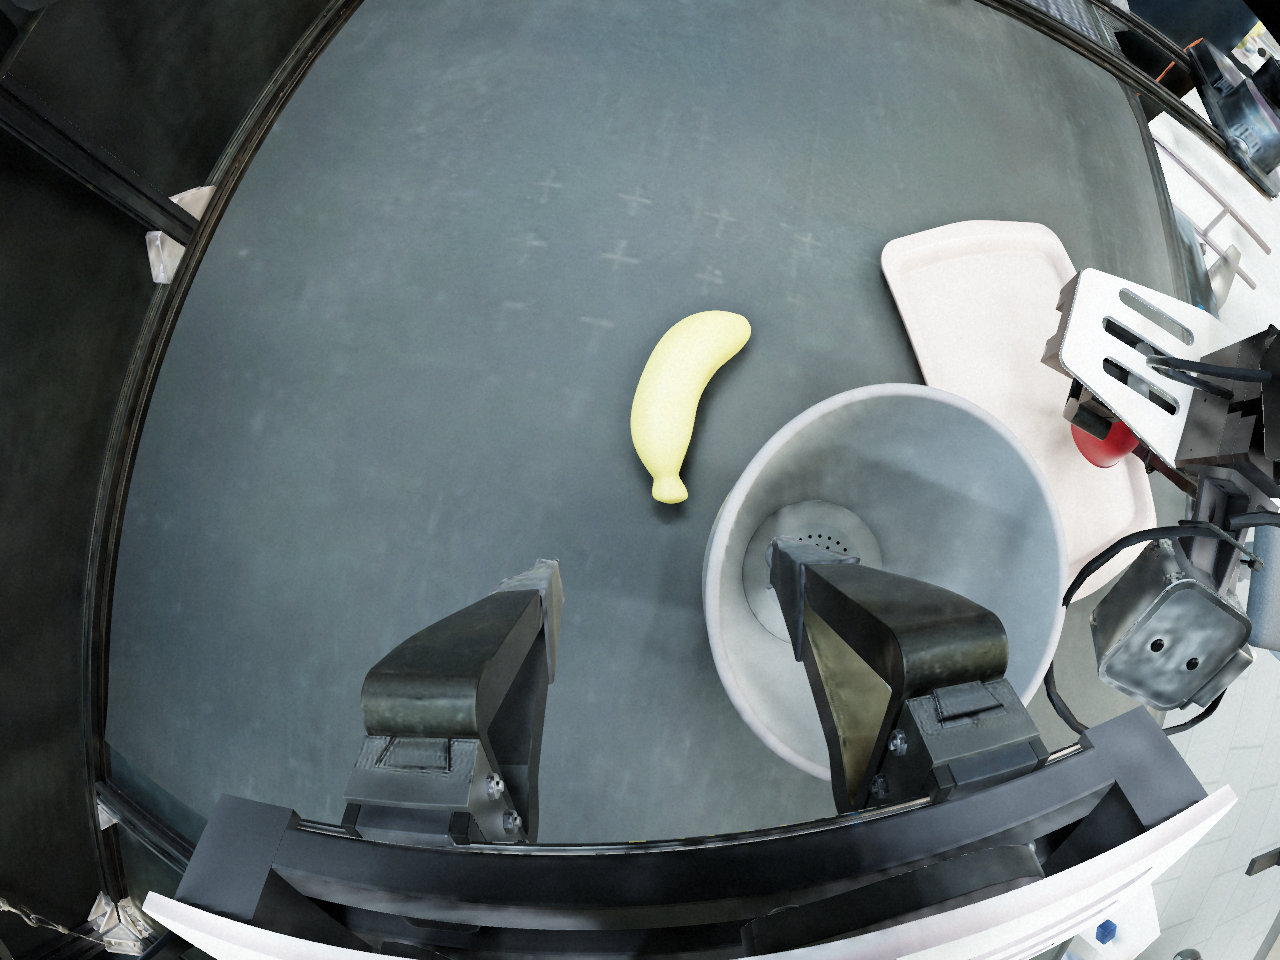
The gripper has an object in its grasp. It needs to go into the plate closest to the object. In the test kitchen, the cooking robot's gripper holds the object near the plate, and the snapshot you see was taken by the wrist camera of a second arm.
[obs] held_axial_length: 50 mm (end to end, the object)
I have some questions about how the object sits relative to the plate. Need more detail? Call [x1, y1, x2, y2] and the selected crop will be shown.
[560, 110, 1280, 830]
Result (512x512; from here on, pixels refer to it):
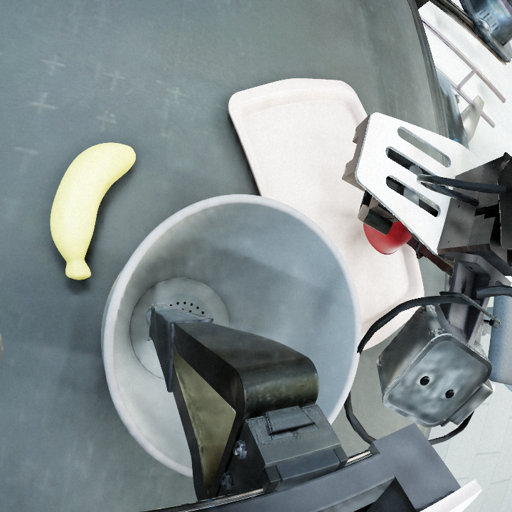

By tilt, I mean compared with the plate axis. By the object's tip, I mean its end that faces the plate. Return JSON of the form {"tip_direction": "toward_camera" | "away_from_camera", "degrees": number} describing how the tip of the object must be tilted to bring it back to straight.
{"tip_direction": "toward_camera", "degrees": 11}

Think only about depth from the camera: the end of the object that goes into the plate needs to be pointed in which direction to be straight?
Toward the camera

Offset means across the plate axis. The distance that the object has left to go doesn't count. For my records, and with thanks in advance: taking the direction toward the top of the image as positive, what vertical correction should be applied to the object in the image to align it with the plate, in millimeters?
+27.3 mm

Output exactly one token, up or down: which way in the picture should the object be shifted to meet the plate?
up

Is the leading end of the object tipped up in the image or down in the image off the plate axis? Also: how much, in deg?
10° down

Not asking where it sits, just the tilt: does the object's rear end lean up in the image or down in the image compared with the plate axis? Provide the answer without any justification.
Up

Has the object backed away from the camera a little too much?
Yes

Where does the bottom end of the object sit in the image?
(382, 228)

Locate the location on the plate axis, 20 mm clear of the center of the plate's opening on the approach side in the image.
(361, 198)

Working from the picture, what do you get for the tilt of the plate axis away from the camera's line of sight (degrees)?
43

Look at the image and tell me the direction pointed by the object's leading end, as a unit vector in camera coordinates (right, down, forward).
[0.25, 0.23, 0.94]

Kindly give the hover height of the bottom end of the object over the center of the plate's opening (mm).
11.8

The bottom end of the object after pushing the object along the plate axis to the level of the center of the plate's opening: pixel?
(373, 231)

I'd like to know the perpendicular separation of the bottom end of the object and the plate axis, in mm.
35.1
